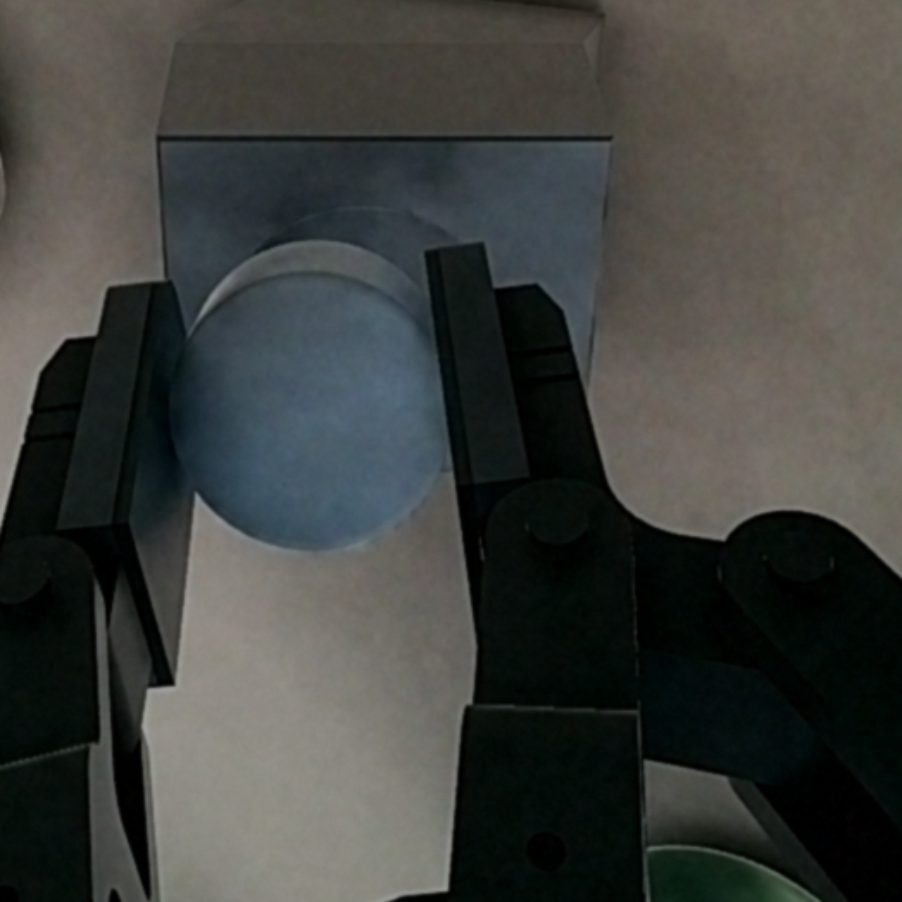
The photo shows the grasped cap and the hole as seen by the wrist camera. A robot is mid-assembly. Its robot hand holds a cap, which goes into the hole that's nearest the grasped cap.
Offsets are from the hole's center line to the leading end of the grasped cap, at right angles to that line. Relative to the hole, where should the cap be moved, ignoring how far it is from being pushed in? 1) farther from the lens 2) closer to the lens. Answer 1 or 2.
1

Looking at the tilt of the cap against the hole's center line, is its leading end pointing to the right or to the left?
right

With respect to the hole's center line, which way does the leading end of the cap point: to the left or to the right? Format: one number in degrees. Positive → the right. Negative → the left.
2.3

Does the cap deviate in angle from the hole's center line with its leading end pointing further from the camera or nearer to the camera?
further

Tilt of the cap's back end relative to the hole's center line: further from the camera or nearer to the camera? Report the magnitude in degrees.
23.1 deg nearer
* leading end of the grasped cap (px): (318, 365)
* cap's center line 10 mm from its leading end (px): (313, 393)
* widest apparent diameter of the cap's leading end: 259 px
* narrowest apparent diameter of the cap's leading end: 252 px
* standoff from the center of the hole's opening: 21.8 mm
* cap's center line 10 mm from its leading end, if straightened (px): (317, 426)
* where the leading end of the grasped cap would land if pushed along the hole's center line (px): (319, 253)
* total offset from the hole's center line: 10.9 mm
